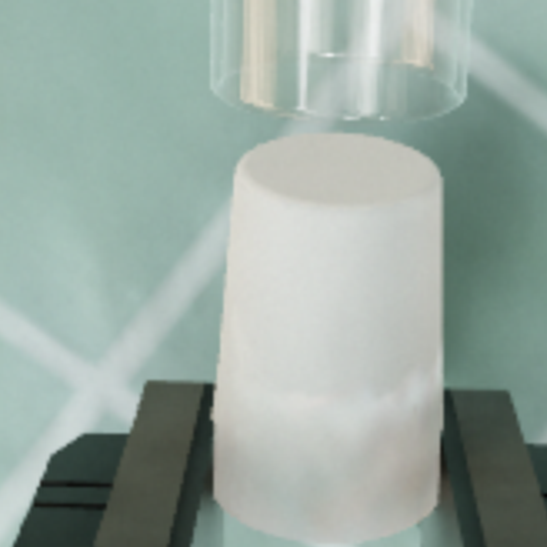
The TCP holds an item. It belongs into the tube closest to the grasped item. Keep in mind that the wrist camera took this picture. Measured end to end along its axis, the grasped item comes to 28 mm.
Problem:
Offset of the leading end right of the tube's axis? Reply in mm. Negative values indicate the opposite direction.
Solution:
0

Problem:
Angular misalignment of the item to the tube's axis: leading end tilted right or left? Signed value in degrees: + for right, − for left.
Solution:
0

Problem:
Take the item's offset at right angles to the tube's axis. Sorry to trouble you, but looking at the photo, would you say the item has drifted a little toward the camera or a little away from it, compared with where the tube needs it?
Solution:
toward

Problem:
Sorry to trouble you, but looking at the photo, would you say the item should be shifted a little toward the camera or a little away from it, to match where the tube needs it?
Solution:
away

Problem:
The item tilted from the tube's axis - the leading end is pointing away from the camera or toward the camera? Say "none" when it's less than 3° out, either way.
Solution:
toward

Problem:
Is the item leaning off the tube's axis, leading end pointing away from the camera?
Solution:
no

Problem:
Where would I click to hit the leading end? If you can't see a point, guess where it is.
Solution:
(339, 166)

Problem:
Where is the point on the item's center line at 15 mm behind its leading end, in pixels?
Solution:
(331, 340)

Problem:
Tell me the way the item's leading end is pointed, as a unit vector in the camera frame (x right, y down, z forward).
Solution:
[0.04, -0.92, -0.39]

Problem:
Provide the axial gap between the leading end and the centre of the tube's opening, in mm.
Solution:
5

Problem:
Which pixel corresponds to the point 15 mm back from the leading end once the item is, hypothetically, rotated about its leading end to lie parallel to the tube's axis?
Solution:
(330, 347)

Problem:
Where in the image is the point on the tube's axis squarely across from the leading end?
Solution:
(335, 154)

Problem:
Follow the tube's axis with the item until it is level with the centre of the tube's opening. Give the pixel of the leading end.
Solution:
(341, 101)
